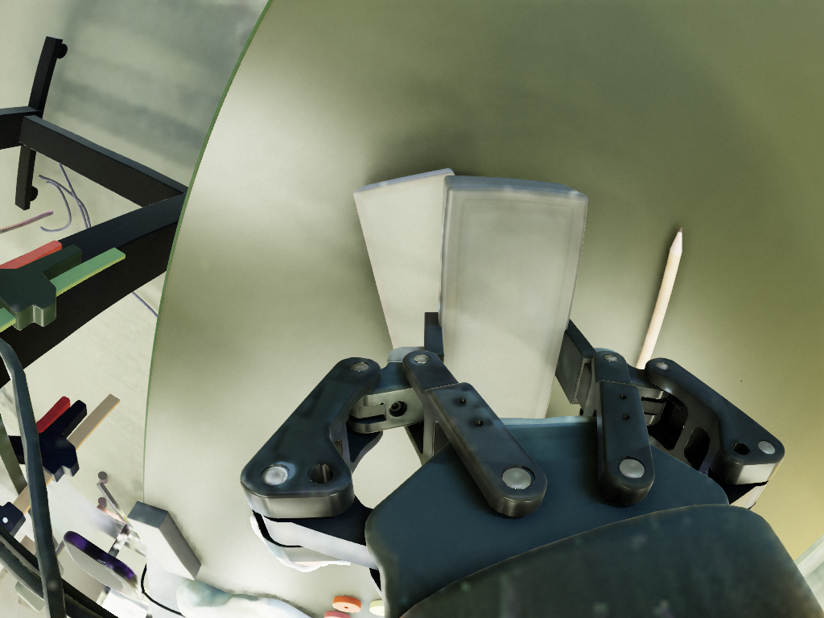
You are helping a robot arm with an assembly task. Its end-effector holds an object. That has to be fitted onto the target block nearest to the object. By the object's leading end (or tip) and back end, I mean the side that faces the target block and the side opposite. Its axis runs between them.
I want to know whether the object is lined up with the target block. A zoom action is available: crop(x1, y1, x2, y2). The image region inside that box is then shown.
crop(240, 90, 630, 480)
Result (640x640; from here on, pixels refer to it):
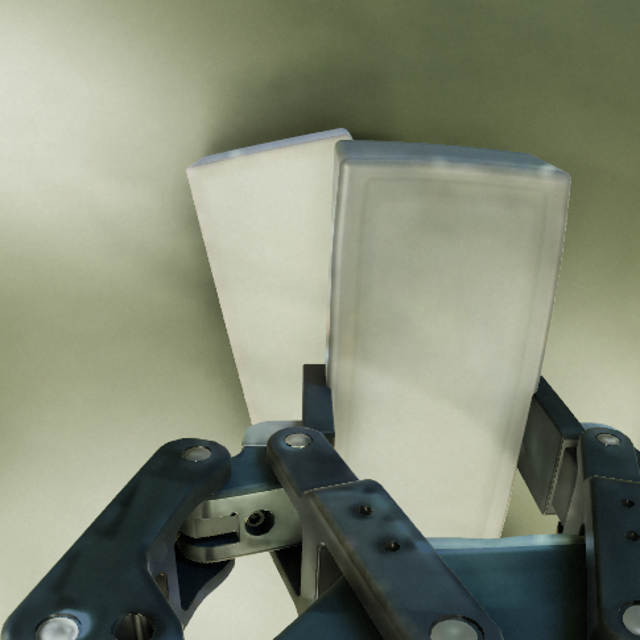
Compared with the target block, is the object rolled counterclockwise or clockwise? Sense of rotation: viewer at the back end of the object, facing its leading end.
clockwise
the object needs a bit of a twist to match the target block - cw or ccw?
ccw
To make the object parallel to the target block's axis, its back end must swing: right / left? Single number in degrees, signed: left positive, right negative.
-0.4
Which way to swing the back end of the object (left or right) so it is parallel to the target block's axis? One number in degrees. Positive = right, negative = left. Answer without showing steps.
0.4
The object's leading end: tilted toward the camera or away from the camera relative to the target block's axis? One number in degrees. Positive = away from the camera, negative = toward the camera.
-1.9
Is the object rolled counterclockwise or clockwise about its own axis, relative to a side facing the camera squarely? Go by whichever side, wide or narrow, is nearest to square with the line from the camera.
clockwise
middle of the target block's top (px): (309, 347)
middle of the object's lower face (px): (413, 372)
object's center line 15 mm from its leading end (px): (421, 399)
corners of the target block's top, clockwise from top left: (185, 169), (352, 135), (409, 493), (274, 513)
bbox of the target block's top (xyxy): [185, 135, 409, 513]
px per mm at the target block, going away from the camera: 2.9
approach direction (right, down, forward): [0.04, -0.41, 0.91]
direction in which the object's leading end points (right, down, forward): [0.04, -0.44, 0.90]
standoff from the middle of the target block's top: 24.4 mm
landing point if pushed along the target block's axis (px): (402, 338)
